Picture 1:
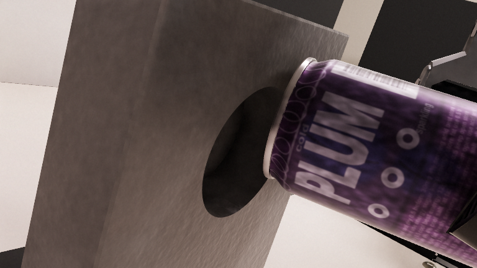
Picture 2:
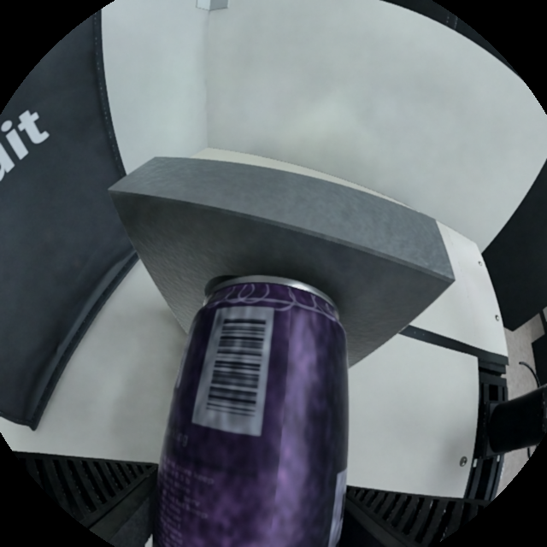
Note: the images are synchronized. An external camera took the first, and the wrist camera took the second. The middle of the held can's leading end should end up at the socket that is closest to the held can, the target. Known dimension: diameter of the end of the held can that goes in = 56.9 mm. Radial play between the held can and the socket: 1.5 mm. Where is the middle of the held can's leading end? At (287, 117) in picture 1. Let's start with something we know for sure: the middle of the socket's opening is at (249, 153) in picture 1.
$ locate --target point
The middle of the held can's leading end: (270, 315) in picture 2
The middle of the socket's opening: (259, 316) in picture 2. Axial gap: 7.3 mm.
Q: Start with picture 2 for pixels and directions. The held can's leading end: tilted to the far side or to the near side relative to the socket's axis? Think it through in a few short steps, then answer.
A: If it were straight, the held can would be seen about 64° from end-on
It's seen about 61° from end-on
Its tail end leans 64 - 61 = 3° to the near side, so its leading end points to the far side
So: Far side
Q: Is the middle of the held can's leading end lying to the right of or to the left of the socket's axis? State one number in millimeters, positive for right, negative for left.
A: 4.7
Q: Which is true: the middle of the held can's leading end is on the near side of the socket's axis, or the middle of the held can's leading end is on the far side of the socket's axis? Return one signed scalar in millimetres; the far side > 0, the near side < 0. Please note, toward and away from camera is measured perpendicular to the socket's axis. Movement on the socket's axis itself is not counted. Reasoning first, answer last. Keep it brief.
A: Picture 2: leading end at (270, 315), socket at (259, 316)
Picture 1: leading end at (287, 117), socket at (249, 153)
Let g be the gap along the axis, d the offset away from picture 2's camera, and s the offset to the right in picture 2
s ≈ 4.7 mm
In picture 2 it looks -1.9 mm out along the axis: 0.91 g + 0.42 d - 0.01 s = -1.9
In picture 1 it looks -20.6 mm across the axis (down is positive): 0.98 d - 0.19 s = -20.6
Solving: g = 7.2 mm, d = -20.1 mm
So: -20.1
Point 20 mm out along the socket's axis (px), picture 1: (289, 174)
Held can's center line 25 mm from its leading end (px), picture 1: (345, 138)
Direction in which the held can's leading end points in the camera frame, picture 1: [-0.89, -0.34, 0.29]
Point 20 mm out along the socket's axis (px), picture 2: (243, 352)
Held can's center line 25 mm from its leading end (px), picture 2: (263, 377)
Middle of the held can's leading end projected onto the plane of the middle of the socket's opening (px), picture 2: (276, 301)
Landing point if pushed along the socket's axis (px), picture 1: (273, 111)
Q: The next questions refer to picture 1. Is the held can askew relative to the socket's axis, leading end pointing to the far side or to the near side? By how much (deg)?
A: 12° to the near side
